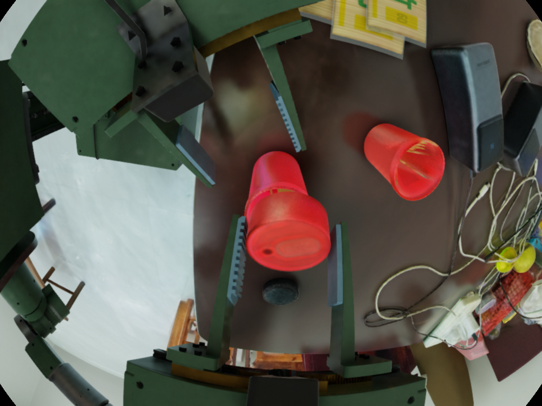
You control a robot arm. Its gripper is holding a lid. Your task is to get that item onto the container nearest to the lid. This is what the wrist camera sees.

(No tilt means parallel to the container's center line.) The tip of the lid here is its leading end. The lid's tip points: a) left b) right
b
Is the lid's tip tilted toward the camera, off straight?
Yes.
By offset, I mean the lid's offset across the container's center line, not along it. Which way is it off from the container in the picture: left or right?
Right
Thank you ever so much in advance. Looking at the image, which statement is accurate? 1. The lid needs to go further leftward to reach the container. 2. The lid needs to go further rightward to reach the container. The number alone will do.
1
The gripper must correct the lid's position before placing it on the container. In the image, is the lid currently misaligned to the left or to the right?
To the right
